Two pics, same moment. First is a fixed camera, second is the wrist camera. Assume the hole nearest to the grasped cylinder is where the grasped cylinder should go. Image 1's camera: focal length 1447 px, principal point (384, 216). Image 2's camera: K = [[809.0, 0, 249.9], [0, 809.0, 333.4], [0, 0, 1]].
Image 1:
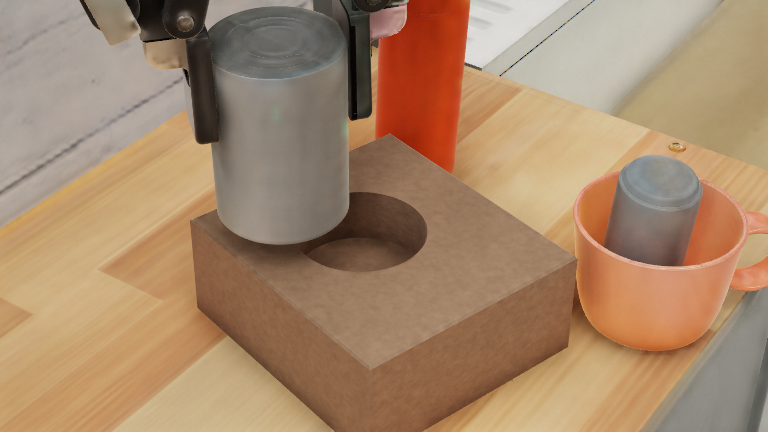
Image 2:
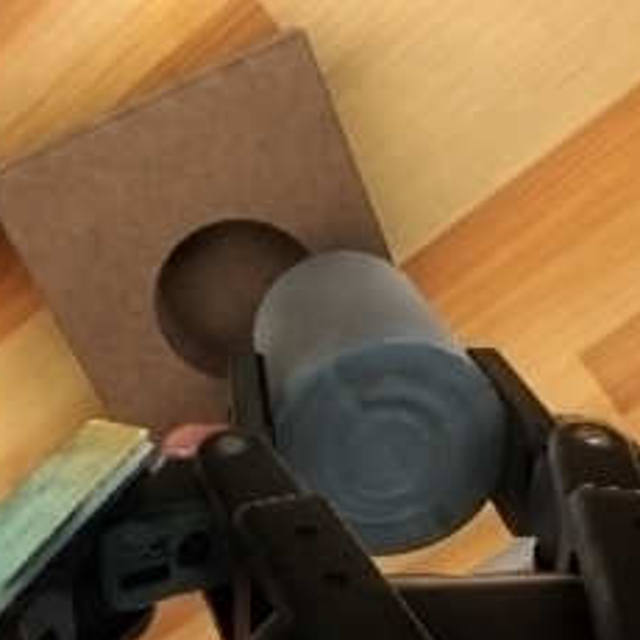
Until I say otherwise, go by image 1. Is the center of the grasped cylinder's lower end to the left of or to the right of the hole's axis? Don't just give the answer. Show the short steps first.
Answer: Leading end at (283, 204), hole at (360, 230)
Gap along the axis ≈ 12.3 mm
Pushed straight in, it lands at (284, 234)
Its miss has a component of 76.0 px left
Scale that way ≈ 3.01 px/mm
Offset = 76.0 / 3.01 = 25.2 mm
=> left
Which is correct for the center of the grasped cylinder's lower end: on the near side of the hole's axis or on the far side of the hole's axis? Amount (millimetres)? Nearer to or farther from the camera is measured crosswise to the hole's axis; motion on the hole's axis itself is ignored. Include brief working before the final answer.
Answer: Image 1: leading end at (283, 204), hole at (360, 230)
Image 2: leading end at (340, 334), hole at (239, 303)
Let g be the gap along the axis, d the offset away from image 1's camera, and s the offset to the right in image 1
s ≈ -25.2 mm
In image 1 it looks 8.4 mm out along the axis: 0.8 g + 0.59 d + 0.02 s = 8.4
In image 2 it looks 8.5 mm out along the axis: 0.33 g + 0.91 d - 0.23 s = 8.5
Solving: g = 12.2 mm, d = -1.5 mm
=> near side, 1.5 mm
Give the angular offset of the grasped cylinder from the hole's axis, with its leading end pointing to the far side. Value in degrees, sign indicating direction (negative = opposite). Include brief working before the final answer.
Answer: If it were straight, the grasped cylinder would be seen about 55° from end-on
It's seen about 53° from end-on
Its rear end leans 55 - 53 = 2° to the near side, so its leading end points to the far side
=> +2
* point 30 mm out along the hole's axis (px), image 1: (360, 155)
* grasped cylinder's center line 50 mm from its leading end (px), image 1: (276, 73)
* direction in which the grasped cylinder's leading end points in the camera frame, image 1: [0.00, 0.80, 0.60]
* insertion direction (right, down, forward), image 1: [-0.01, 0.81, 0.59]
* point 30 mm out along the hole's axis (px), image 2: (241, 347)
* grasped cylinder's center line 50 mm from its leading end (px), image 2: (376, 425)
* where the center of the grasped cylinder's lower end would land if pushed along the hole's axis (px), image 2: (334, 317)
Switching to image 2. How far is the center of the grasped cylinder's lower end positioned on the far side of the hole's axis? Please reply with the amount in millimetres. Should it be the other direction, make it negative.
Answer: +8.8
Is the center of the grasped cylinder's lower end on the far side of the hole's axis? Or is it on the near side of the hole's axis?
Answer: far side
